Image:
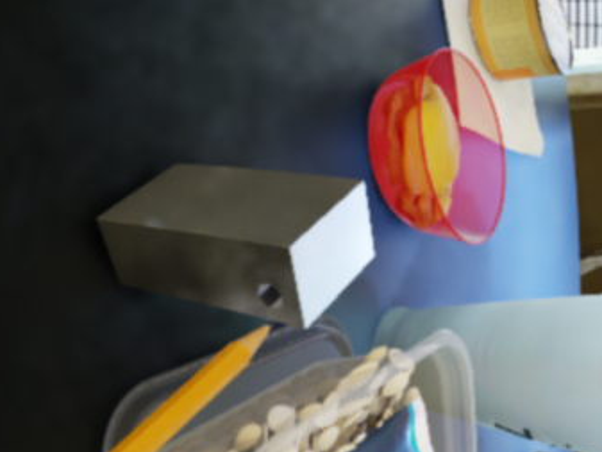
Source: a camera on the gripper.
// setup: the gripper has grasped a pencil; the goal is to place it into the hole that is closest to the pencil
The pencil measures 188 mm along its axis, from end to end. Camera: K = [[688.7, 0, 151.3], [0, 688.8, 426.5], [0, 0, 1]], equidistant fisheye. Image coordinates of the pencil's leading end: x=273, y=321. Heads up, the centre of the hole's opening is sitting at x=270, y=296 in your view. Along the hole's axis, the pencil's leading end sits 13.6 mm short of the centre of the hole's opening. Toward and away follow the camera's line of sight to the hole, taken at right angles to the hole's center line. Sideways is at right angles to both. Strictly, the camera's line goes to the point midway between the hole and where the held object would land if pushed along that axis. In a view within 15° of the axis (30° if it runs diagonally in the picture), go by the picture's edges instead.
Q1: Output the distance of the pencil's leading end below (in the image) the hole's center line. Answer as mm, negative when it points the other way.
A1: 6.4
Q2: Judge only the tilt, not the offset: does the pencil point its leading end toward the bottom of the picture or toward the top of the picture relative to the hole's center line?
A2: down
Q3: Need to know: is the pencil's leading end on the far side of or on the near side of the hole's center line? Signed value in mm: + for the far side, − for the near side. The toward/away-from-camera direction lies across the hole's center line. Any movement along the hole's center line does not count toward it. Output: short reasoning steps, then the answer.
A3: Leading end at x=273, y=321, hole at x=270, y=296
Gap along the axis ≈ 13.6 mm
Pushed straight in, it lands at x=297, y=297
Its miss has a component of 18.1 px to the near side
Scale that way ≈ 2.05 px/mm
Offset = 18.1 / 2.05 = 8.8 mm
=> -8.8
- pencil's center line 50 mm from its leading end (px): x=160, y=426
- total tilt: 3°
